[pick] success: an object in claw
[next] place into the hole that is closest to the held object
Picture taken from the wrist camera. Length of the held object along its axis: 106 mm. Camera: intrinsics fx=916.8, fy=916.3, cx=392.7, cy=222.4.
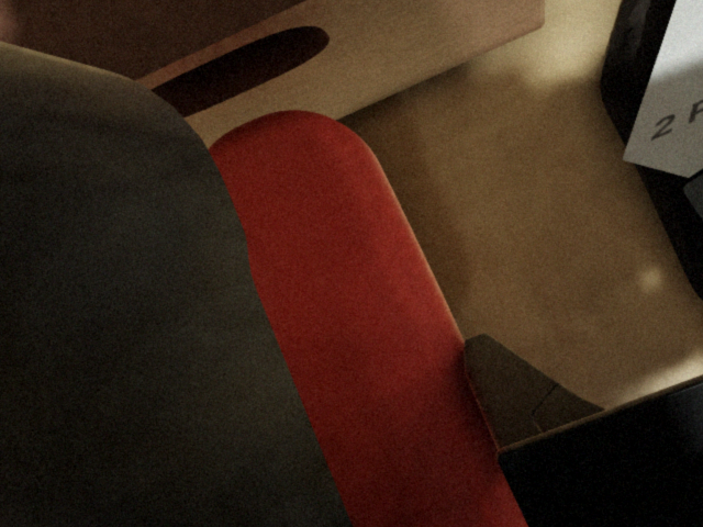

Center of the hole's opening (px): (225, 79)
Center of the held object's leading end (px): (258, 123)
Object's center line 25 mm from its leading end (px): (307, 255)
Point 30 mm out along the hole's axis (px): (292, 247)
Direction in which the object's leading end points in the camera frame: [-0.36, -0.92, 0.15]
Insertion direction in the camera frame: [-0.38, -0.92, 0.10]
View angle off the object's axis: 73°
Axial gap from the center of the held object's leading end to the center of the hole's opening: 6.1 mm
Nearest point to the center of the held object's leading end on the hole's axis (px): (239, 112)
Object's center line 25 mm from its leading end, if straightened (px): (311, 255)
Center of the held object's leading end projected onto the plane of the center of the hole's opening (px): (246, 92)

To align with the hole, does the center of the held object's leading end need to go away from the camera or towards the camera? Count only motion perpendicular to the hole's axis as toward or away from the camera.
Towards

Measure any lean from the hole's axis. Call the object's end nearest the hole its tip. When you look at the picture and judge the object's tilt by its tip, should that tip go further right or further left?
The tip should go further left.

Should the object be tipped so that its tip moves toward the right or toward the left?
Its tip should move toward the left.

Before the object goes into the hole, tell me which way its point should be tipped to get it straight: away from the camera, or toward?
Toward

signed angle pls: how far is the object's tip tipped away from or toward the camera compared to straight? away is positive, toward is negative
+3°
